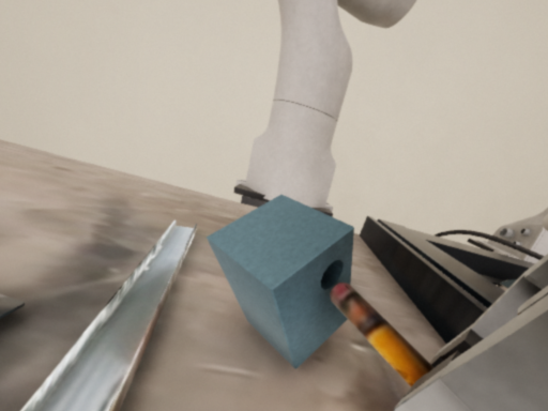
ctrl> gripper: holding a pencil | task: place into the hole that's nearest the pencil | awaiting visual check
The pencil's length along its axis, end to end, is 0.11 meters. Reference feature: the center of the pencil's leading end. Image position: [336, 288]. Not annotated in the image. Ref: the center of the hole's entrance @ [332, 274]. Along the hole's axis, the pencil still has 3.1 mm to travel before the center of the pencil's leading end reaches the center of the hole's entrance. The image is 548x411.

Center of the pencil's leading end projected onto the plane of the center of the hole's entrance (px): [329, 284]
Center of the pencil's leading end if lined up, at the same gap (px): [339, 279]
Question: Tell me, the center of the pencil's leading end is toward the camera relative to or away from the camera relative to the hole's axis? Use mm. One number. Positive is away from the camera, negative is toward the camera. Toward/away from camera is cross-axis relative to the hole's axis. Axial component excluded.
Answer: +2
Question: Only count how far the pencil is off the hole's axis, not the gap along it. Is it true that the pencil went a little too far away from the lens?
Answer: Yes
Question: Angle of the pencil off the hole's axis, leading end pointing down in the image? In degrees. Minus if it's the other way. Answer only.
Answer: -12
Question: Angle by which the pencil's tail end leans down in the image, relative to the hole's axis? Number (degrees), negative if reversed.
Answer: +12
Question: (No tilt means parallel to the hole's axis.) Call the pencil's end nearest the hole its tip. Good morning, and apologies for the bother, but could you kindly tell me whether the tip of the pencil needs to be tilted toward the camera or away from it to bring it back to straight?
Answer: Away
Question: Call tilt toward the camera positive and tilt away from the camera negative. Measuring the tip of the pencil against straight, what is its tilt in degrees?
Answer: +6°
